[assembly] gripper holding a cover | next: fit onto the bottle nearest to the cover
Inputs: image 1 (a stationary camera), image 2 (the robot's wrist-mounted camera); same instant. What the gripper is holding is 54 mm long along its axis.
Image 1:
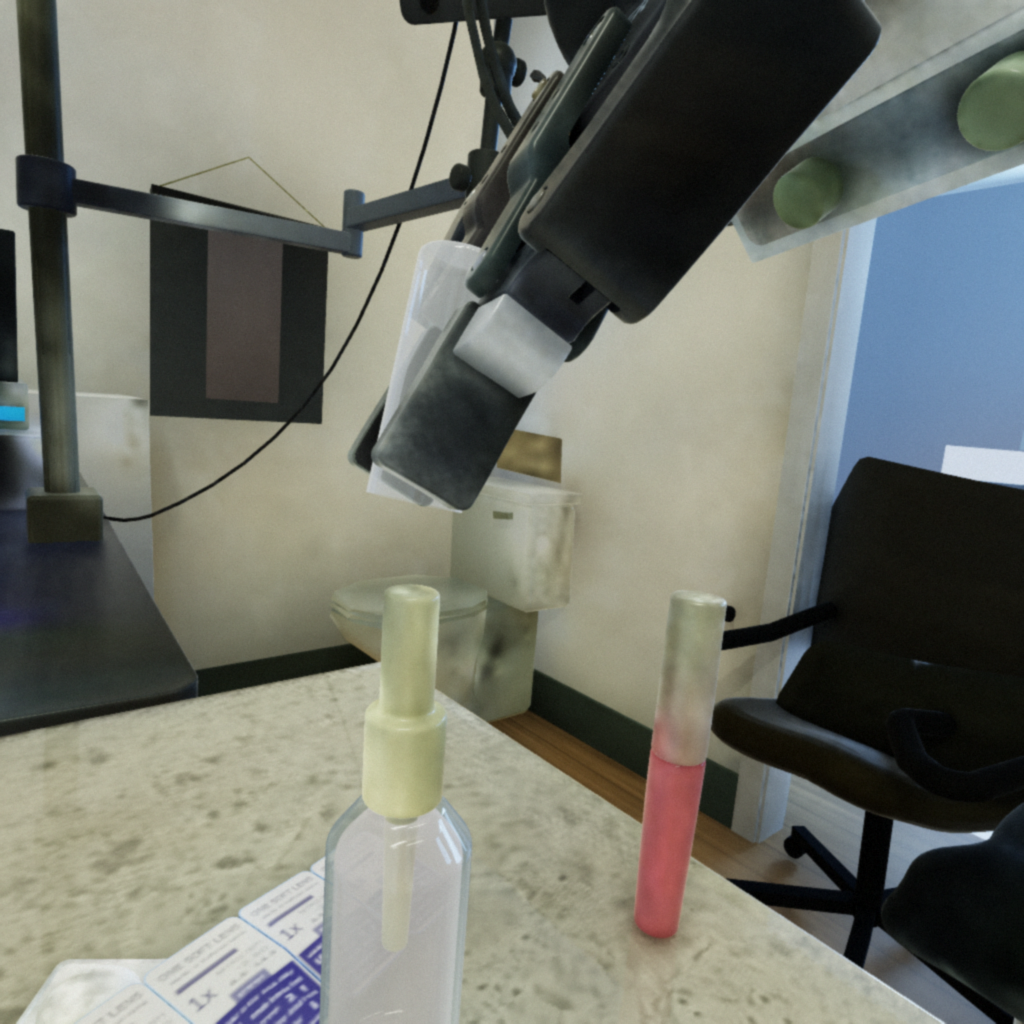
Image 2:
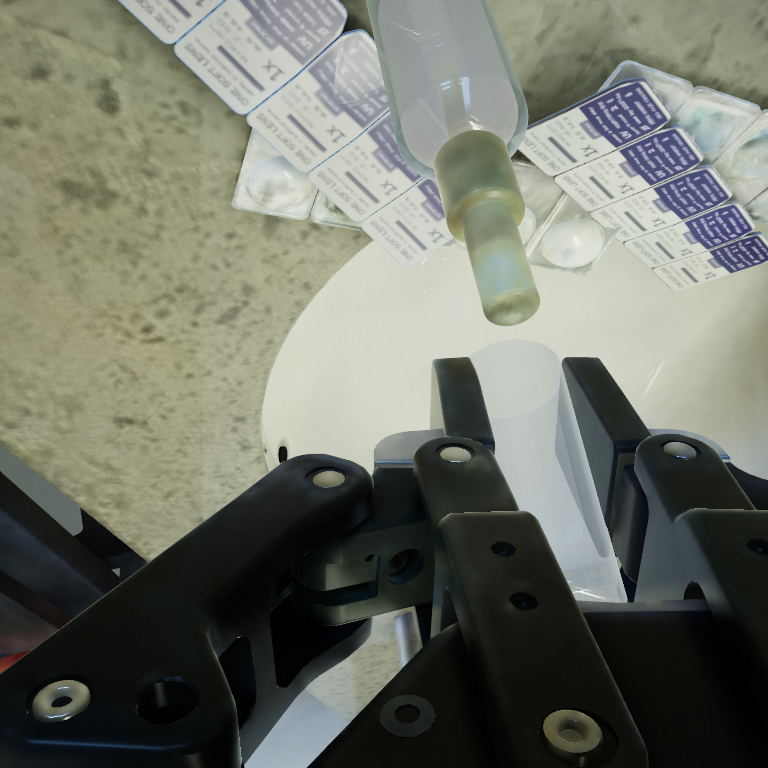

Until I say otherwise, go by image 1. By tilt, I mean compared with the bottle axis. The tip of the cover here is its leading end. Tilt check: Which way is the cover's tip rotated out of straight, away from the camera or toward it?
The tip is rotated 7° toward the camera.

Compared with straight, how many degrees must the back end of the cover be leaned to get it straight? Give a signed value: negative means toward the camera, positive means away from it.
-7°

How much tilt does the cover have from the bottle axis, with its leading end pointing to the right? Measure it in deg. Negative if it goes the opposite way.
-9

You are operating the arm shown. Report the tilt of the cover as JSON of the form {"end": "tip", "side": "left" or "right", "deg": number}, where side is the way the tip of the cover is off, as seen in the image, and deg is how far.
{"end": "tip", "side": "left", "deg": 9}

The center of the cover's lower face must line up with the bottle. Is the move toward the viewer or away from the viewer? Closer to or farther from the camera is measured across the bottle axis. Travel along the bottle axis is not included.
toward

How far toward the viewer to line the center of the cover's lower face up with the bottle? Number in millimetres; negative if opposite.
+4.9

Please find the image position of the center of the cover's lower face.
(414,502)

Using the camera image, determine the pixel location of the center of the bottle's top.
(412,590)

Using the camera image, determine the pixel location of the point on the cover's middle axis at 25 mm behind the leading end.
(439,390)

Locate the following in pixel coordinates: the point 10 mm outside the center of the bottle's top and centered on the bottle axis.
(414,545)

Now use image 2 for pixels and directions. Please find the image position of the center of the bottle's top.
(513,310)

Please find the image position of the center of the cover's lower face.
(509,380)

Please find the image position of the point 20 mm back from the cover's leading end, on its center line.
(526,455)

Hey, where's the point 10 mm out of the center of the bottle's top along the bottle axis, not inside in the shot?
(523,347)

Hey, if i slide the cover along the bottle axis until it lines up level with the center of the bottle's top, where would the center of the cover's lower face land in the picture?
(490,310)

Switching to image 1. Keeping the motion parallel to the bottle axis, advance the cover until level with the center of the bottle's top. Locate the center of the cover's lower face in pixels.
(409,584)

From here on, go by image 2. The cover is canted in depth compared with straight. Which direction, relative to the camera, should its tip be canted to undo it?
Toward the camera

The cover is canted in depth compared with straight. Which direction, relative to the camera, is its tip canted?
Away from the camera
